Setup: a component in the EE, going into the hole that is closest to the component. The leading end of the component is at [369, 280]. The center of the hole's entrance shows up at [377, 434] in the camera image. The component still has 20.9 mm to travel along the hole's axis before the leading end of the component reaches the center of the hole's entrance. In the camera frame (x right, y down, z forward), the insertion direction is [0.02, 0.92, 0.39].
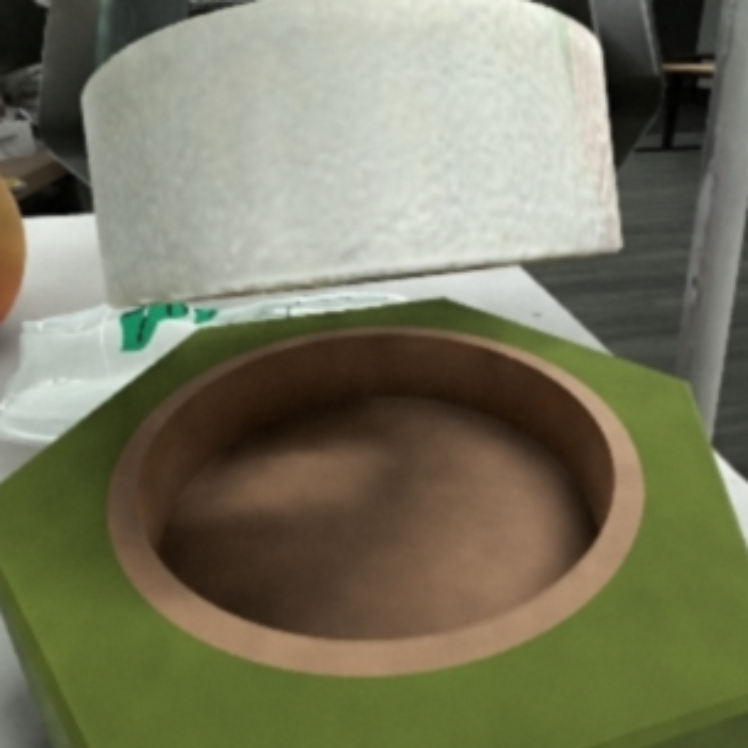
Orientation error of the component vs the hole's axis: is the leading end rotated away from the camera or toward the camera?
toward
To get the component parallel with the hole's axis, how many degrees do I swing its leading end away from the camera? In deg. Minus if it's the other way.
+22
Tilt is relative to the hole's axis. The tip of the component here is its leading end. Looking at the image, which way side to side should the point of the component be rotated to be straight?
Left
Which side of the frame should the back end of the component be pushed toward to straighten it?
Right
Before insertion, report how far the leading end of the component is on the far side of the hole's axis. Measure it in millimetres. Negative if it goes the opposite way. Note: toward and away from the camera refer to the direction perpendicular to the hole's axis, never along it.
+0.3
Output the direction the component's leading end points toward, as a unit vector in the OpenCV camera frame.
[0.11, 0.99, 0.02]
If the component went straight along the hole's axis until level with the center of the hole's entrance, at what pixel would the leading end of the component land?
[374, 433]
